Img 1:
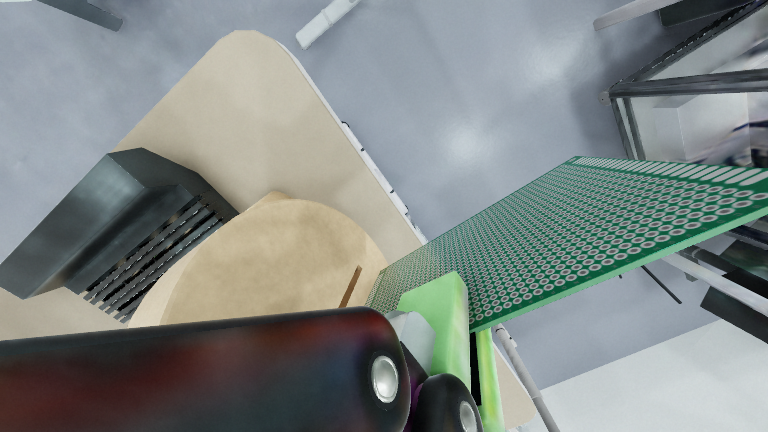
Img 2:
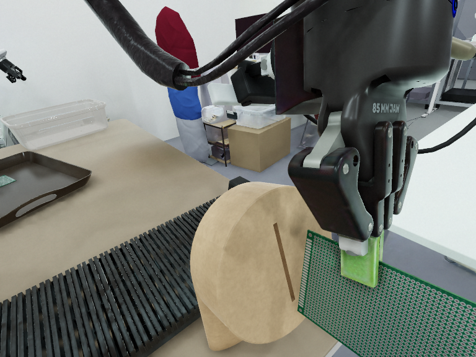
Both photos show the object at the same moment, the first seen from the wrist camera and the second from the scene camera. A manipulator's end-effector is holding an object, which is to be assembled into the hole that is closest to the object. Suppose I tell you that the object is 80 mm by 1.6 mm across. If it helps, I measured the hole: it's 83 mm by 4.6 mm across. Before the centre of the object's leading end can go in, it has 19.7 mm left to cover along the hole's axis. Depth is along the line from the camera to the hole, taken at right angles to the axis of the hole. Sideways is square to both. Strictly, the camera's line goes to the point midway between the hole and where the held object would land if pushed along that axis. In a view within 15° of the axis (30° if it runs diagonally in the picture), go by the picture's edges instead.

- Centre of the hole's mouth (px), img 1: [335, 322]
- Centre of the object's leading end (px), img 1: [362, 312]
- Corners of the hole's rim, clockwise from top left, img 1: [358, 264], [362, 268], [295, 422], [287, 417]
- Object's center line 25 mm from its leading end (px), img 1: [404, 290]
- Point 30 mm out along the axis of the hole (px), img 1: [380, 311]
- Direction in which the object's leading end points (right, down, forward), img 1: [-0.78, 0.53, 0.33]
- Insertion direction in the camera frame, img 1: [-0.79, 0.38, 0.48]
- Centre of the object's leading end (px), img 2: [302, 272]
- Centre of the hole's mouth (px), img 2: [284, 263]
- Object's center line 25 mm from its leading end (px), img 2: [329, 288]
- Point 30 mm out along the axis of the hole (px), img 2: [311, 276]
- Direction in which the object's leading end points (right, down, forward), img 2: [-0.66, -0.23, 0.71]
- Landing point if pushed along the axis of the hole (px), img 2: [285, 264]
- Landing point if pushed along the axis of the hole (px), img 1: [334, 319]
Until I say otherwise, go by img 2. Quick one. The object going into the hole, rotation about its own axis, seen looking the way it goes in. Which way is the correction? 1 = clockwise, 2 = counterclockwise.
2
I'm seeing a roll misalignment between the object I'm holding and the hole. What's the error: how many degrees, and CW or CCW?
13° CW
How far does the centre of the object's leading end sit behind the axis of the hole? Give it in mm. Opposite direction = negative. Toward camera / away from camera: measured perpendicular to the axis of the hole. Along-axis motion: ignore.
+1
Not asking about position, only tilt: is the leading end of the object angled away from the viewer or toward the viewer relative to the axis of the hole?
Toward
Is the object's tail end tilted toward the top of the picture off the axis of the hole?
No
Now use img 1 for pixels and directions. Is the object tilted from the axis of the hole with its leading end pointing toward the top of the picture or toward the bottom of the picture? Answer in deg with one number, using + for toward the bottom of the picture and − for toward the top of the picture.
+11
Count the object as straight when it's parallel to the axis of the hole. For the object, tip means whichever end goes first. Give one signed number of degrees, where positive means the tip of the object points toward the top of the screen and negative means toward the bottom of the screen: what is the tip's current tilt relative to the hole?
-11
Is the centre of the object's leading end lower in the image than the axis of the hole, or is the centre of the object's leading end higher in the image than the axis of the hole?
Higher
